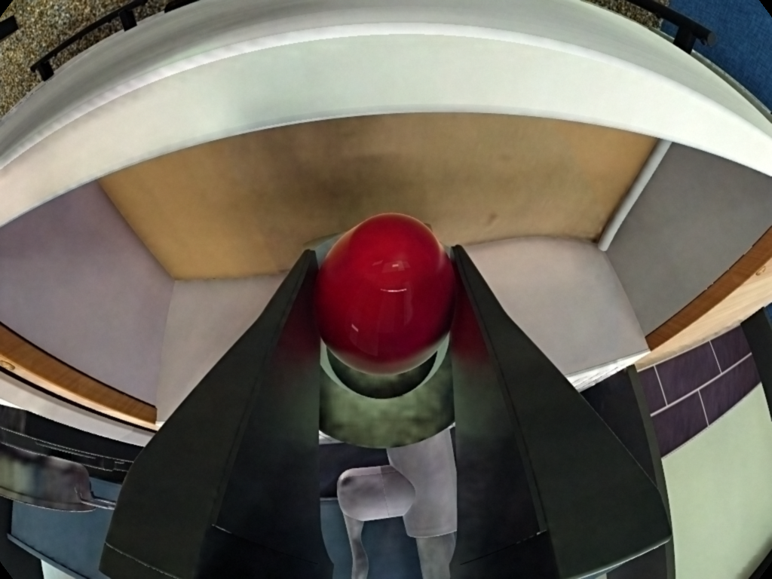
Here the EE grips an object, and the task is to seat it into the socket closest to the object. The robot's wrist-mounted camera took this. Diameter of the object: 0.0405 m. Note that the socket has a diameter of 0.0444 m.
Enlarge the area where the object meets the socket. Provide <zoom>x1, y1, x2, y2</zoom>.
<zoom>250, 230, 490, 470</zoom>
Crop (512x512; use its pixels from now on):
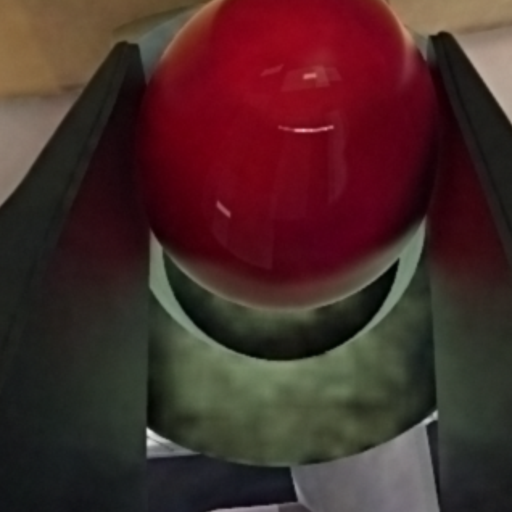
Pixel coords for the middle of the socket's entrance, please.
(278, 211)
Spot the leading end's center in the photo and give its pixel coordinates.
(281, 174)
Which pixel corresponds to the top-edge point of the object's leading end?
(281, 53)
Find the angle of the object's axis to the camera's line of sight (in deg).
20°
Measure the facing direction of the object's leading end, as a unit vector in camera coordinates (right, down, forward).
[-0.08, 0.40, 0.91]
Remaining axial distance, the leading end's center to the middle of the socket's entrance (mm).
Hard to tell when looking along the axis: probably 0 to 8 mm. A side view would settle it.
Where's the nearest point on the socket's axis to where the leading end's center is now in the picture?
(277, 203)
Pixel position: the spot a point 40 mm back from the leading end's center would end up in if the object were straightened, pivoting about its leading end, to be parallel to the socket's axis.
(274, 56)
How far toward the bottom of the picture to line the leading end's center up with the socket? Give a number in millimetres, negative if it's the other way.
4.3
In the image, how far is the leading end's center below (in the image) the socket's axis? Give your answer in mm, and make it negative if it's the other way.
-4.3
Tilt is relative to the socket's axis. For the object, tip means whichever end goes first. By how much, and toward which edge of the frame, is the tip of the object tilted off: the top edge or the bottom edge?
4° toward the bottom edge
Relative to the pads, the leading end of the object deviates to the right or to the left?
Left
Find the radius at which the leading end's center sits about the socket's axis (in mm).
4.3 mm
